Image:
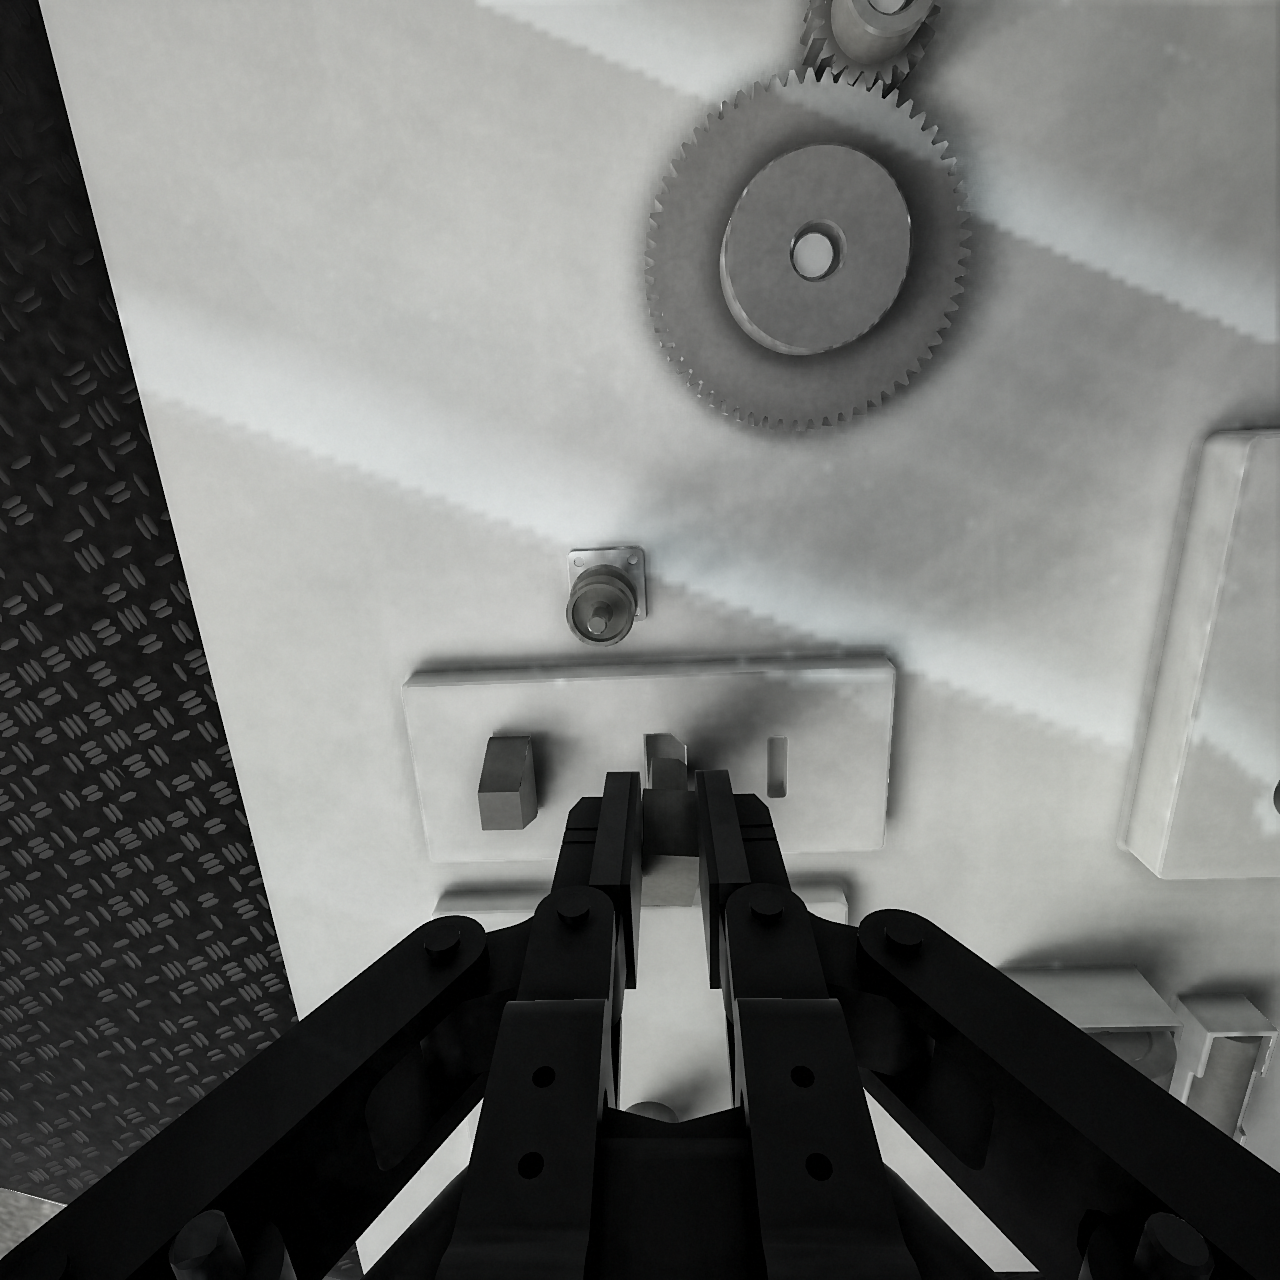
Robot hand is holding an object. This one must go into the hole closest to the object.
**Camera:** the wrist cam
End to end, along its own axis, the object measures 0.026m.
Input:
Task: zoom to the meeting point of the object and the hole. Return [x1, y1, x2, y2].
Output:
[540, 700, 750, 910]
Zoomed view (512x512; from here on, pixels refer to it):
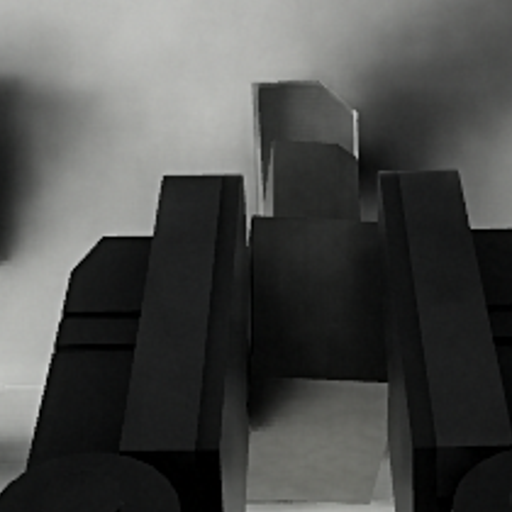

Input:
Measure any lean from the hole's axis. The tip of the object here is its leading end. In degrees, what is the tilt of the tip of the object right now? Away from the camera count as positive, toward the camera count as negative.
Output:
-24.6°
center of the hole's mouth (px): (307, 166)
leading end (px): (307, 195)
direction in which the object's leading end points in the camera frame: [0.01, -0.68, 0.73]
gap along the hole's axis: 6.2 mm
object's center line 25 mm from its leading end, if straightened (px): (311, 346)
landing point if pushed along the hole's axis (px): (306, 163)
